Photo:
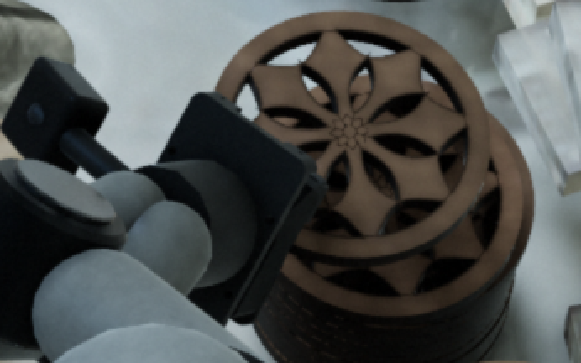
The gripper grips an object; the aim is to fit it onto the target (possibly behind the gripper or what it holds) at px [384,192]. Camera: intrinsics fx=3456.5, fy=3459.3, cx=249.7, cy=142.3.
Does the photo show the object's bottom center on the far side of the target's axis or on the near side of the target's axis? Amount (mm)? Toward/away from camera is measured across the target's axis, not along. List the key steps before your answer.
Bottom at [347, 141], target at [384, 192]
Gap along the axis ≈ 35.7 mm
Pushed straight on, it lands at [340, 178]
Its miss has a component of 5.4 px to the far side
Scale that way ≈ 1.77 px/mm
Offset = 5.4 / 1.77 = 3.1 mm
=> Far side, 3.1 mm
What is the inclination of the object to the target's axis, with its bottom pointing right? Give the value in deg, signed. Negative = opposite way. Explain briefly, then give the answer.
Bottom at [347, 141]
10 mm back along its center line: [349, 131]
If it were straight, that would be at [349, 131]
The difference has a component of 0.6 px right
At about 2.1 px/mm, that's 0.6 / 2.1 = 0.3 mm
Its top leans asin(0.3 / 10) = 2° that way, so its bottom points left
=> -2
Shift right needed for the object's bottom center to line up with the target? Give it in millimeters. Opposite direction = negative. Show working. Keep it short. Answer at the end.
Bottom at [347, 141], target at [384, 192]
Gap along the axis ≈ 35.7 mm
Pushed straight on, it lands at [340, 178]
Its miss has a component of 45.6 px left
Scale that way ≈ 2.05 px/mm
Offset = 45.6 / 2.05 = 22.2 mm
=> 22.2
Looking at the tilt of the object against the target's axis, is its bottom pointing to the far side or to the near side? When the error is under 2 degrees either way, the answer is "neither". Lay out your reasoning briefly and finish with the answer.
If it were straight, the object would be seen about 31° from end-on
It's seen about 31° from end-on
Its top leans 31 - 31 = 0°
=> neither
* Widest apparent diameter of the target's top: 279 px
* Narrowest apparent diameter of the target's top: 240 px
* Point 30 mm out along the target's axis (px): [390, 161]
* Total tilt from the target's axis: 2 degrees
